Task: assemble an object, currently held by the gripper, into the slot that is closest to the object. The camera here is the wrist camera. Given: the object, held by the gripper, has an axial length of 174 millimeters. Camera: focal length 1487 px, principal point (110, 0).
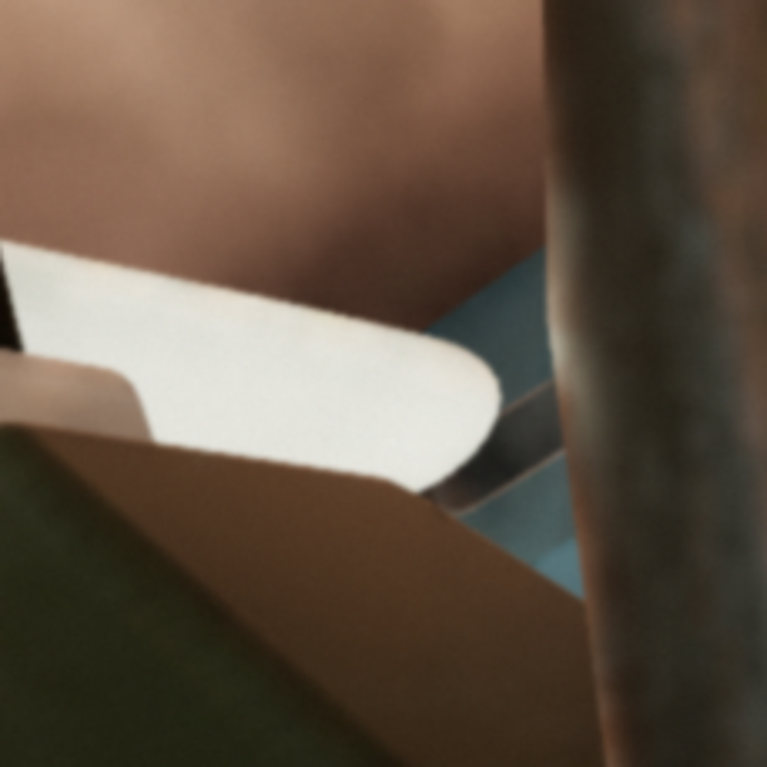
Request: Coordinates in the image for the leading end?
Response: (464, 446)
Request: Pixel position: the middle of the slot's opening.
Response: (522, 437)
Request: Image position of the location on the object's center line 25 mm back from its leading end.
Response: (279, 395)
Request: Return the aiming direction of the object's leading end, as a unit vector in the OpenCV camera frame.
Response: [0.83, 0.33, 0.45]
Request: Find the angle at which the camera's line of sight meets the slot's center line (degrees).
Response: 50
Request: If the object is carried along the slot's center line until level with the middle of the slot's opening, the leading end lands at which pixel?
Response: (515, 484)
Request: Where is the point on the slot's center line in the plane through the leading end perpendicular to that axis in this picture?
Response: (473, 399)
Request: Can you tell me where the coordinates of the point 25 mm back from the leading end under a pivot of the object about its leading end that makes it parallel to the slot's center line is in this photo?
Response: (298, 322)
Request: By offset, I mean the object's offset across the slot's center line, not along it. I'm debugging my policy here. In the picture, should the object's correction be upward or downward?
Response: Upward
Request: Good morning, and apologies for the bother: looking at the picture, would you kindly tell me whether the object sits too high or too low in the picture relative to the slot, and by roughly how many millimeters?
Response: Too low, by 4.5 mm
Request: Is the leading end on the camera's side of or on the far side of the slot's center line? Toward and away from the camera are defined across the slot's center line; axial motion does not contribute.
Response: Camera's side
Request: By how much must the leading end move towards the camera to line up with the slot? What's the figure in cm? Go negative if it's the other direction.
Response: -0.32
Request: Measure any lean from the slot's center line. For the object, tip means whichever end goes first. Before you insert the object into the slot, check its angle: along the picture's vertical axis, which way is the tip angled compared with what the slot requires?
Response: Up
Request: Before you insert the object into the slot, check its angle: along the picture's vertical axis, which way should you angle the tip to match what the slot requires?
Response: Down
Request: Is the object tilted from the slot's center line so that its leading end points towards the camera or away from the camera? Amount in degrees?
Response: 8° away
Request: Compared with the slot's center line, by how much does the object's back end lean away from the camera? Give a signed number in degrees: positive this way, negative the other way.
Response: -8
